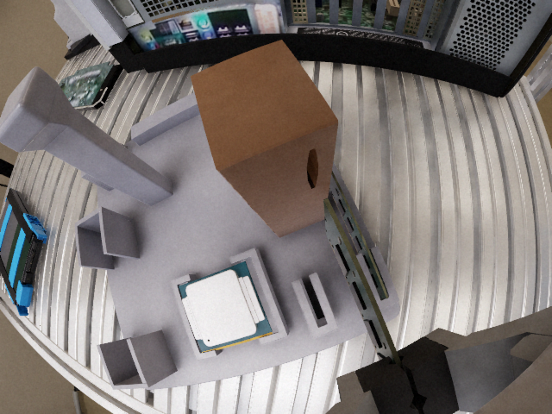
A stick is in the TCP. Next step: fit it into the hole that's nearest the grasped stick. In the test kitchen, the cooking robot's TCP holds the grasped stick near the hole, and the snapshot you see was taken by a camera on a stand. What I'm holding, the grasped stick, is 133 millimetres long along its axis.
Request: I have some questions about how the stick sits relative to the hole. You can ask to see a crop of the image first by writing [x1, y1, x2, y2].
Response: [200, 80, 510, 390]
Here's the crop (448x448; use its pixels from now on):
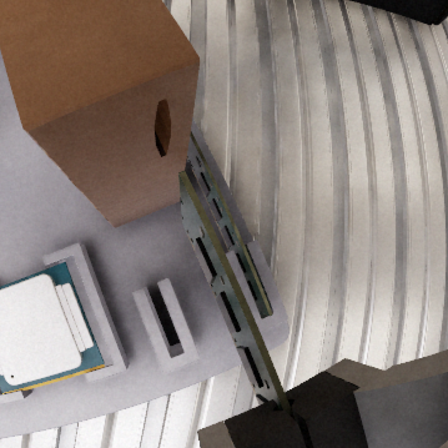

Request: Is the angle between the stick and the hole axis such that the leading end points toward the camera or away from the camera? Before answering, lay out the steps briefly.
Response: If it were straight, the stick would be seen about 80° from end-on
It's seen about 70° from end-on
Its tail end leans 80 - 70 = 10° toward the camera, so its leading end points away from the camera
Answer: Away

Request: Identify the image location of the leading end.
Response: [183, 201]

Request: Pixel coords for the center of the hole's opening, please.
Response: [163, 133]

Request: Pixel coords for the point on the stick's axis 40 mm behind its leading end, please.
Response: [257, 370]

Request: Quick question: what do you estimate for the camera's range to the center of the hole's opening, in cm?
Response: 8.3 cm

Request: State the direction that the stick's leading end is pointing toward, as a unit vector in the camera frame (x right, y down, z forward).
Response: [-0.32, -0.83, 0.46]

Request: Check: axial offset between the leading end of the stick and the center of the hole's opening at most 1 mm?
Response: No

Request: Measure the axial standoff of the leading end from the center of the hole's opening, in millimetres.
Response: 15.9 mm

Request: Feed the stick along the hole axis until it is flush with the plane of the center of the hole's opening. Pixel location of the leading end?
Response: [155, 140]

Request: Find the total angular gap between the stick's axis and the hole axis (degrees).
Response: 10 degrees
